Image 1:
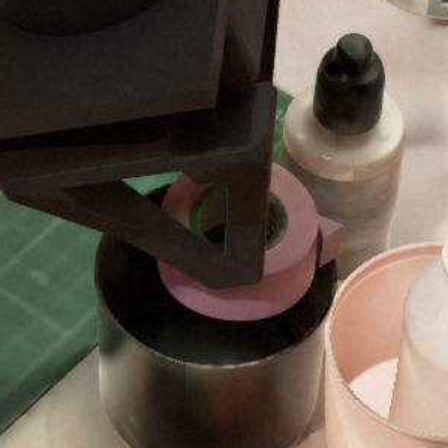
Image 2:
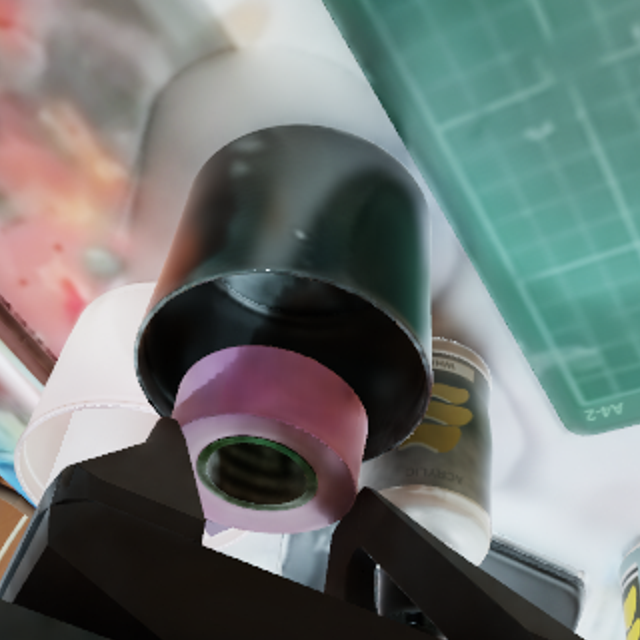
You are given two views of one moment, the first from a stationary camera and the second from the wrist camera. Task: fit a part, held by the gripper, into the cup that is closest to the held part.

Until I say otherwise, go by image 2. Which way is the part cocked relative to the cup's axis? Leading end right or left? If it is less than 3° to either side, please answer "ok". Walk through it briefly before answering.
Leading end at (271, 411)
10 mm back along its center line: (263, 447)
If it were straight, that would be at (265, 447)
The difference has a component of 1.3 px left
At about 4.74 px/mm, that's 1.3 / 4.74 = 0.3 mm
Its tail end leans asin(0.3 / 10) = 2° that way, so its leading end points right
=> ok

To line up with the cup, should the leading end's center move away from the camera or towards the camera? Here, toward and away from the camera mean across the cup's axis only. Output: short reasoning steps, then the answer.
Image 2: leading end at (271, 411), cup at (280, 382)
Image 1: leading end at (235, 258), cup at (215, 269)
Let g be the gap along the axis, d the offset away from image 2's camera, and s the offset to the right in image 2
s ≈ -0.7 mm
In image 2 it looks 6.7 mm out along the axis: 0.75 g + 0.66 d = 6.7
In image 1 it looks 5.1 mm across the axis (right is positive): 0.96 d - 0.28 s = 5.1
Solving: g = 4.4 mm, d = 5.1 mm
=> towards

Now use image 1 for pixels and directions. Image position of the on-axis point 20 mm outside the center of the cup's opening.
(218, 221)

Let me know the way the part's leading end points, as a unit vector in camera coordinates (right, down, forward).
[-0.07, 0.61, 0.79]

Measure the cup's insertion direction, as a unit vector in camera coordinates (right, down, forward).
[-0.05, 0.63, 0.77]

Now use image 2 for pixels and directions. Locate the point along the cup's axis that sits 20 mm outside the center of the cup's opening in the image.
(267, 454)

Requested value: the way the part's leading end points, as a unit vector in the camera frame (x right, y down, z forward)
[0.17, -0.74, 0.66]

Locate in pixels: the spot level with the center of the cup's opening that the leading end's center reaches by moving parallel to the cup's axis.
(274, 396)

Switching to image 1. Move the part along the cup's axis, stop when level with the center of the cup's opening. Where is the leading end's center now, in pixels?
(235, 268)
